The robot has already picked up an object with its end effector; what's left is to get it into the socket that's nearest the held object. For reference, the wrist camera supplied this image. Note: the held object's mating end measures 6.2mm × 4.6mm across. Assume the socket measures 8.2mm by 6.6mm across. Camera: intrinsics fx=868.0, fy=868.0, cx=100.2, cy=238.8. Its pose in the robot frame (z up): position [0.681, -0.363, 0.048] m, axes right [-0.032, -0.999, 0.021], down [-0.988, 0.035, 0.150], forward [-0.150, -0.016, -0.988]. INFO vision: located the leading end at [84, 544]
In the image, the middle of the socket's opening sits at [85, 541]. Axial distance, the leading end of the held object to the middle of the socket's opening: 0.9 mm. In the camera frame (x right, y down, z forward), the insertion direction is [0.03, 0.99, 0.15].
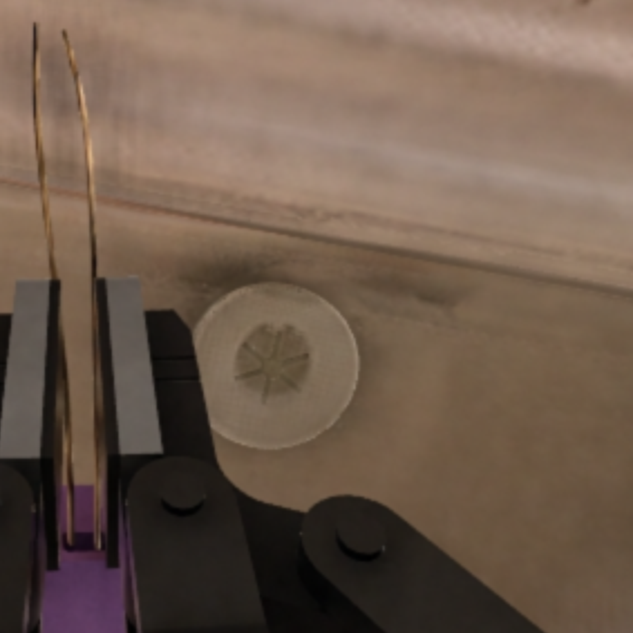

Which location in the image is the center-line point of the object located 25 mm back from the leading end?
[76, 398]
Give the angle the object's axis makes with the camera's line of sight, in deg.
63.3
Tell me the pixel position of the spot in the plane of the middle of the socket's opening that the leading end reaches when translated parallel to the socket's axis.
[84, 549]
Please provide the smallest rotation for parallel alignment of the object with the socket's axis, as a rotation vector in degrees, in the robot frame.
[0, -1, -1]
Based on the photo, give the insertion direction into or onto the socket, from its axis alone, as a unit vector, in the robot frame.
[-1.00, 0.00, 0.00]
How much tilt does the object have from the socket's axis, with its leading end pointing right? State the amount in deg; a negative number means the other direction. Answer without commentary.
0.9
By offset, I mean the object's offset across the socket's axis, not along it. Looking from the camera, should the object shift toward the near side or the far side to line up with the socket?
Far side
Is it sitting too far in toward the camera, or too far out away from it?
Too far in toward the camera
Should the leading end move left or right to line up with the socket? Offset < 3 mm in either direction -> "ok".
ok
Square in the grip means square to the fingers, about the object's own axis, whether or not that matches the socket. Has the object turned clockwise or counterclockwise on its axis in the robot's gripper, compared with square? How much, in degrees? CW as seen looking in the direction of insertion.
Can't tell exactly from this view: probably between 28.0 degrees clockwise and 1.0 degrees counterclockwise. I'd look again from closer, or from another side.
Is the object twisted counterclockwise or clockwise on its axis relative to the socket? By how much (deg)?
Hard to tell from this view: probably between 18.0 degrees clockwise and 11.0 degrees counterclockwise. I'd look again from closer, or from another side.
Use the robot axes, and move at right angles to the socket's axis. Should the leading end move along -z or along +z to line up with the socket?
-z
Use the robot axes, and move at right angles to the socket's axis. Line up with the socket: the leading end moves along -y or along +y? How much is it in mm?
0.1 mm -y
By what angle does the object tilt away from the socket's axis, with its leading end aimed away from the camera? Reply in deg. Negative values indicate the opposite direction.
-1.3
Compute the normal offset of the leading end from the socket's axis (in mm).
2.6
